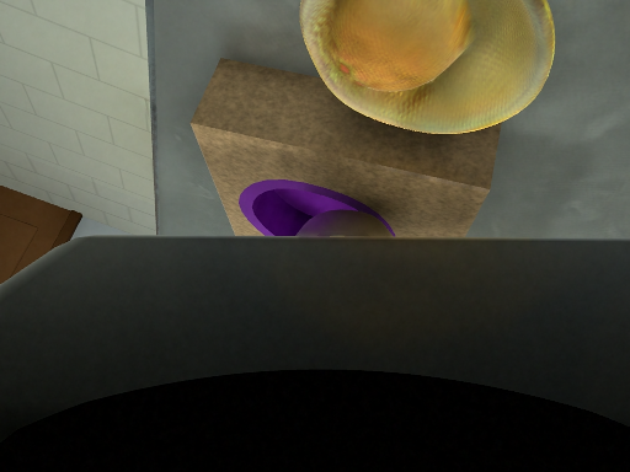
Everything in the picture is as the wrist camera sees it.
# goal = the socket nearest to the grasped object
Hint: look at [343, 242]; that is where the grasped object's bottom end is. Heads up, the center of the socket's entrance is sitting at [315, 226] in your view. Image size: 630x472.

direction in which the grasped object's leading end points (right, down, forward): [0.03, -0.71, 0.70]
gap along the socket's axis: 9.1 mm
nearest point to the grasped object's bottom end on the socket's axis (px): [308, 248]
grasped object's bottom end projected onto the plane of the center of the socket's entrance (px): [350, 218]

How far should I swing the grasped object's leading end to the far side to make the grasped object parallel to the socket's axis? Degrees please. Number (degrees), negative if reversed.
-22

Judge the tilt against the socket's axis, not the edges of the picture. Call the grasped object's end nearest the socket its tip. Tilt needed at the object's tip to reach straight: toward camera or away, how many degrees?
Toward, 22°

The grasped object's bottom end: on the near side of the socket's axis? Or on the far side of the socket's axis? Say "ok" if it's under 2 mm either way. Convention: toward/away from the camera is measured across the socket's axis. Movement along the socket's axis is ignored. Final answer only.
near side

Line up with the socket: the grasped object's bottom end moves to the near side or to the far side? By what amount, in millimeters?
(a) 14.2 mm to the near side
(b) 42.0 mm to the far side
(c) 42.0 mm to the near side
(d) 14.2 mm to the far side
d
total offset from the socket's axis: 17.8 mm
